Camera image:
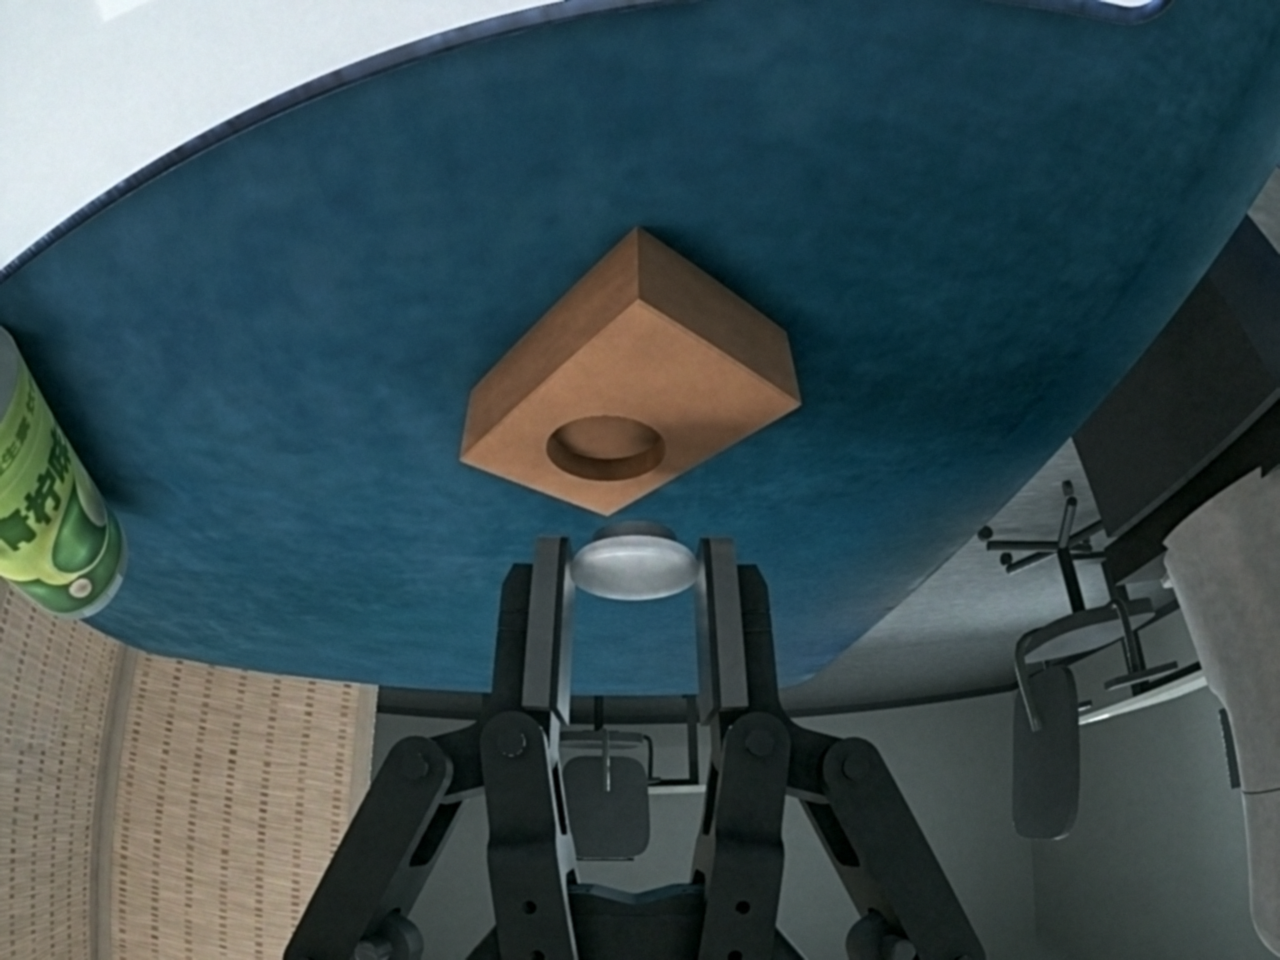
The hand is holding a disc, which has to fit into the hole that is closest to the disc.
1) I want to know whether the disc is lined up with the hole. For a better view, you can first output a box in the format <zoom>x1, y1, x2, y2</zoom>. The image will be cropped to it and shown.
<zoom>490, 360, 840, 710</zoom>
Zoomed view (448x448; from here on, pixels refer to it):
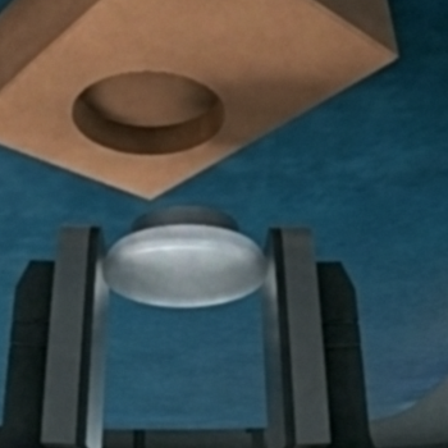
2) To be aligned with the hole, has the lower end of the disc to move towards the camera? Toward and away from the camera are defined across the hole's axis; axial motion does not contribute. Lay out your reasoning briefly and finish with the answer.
Leading end at [184, 230], hole at [148, 116]
Gap along the axis ≈ 25.2 mm
Pushed straight in, it lands at [183, 110]
Its miss has a component of 6.5 px towards the camera
Scale that way ≈ 2.86 px/mm
Offset = 6.5 / 2.86 = 2.3 mm
Answer: No
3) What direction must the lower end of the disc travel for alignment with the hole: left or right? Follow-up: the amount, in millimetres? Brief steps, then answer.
Leading end at [184, 230], hole at [148, 116]
Gap along the axis ≈ 25.2 mm
Pushed straight in, it lands at [183, 110]
Its miss has a component of 34.8 px right
Scale that way ≈ 5.21 px/mm
Offset = 34.8 / 5.21 = 6.7 mm
Answer: Left, 6.7 mm
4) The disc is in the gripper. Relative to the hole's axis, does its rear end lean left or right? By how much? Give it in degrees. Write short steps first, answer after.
Leading end at [184, 230]
10 mm back along its center line: [185, 284]
If it were straight, that would be at [185, 284]
The difference has a component of 0.0 px right
At about 5.9 px/mm, that's 0.0 / 5.9 = 0.0 mm
Its rear end leans asin(0.0 / 10) = 0° that way
Answer: 0 degrees
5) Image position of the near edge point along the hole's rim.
[147, 70]
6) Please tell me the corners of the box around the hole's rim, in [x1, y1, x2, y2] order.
[71, 71, 225, 155]
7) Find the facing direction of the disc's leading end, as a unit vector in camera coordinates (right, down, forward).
[-0.01, -0.86, 0.51]
